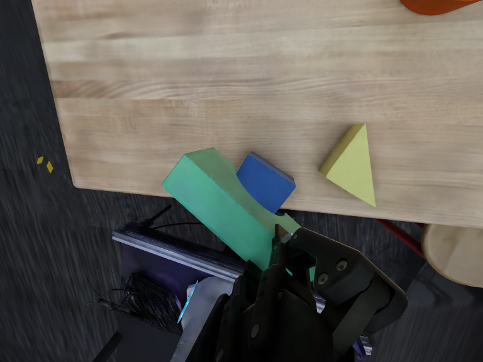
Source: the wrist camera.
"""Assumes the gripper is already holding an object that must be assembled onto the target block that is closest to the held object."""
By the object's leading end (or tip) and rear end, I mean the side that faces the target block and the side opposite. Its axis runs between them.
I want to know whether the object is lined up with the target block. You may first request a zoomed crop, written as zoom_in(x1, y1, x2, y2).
zoom_in(190, 110, 350, 270)
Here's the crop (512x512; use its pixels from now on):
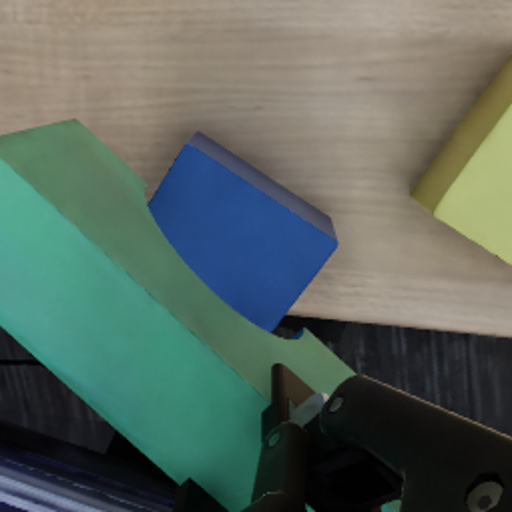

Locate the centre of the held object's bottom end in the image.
[194, 286]

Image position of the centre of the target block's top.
[213, 264]

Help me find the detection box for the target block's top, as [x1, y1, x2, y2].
[96, 140, 342, 376]

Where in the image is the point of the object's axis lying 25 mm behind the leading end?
[184, 311]

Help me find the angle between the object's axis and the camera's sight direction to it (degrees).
21.6

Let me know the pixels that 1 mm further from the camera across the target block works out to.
2.2

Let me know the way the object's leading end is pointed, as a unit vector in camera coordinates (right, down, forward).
[0.18, -0.25, 0.95]

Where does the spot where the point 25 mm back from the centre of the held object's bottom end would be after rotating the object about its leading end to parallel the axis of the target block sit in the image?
[183, 313]

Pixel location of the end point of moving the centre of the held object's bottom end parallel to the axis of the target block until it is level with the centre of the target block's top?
[202, 263]

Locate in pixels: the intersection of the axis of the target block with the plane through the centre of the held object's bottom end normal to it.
[205, 287]

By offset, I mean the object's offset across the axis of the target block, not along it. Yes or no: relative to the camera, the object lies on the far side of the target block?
Yes

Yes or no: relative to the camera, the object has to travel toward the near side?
Yes

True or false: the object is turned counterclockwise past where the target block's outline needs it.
False
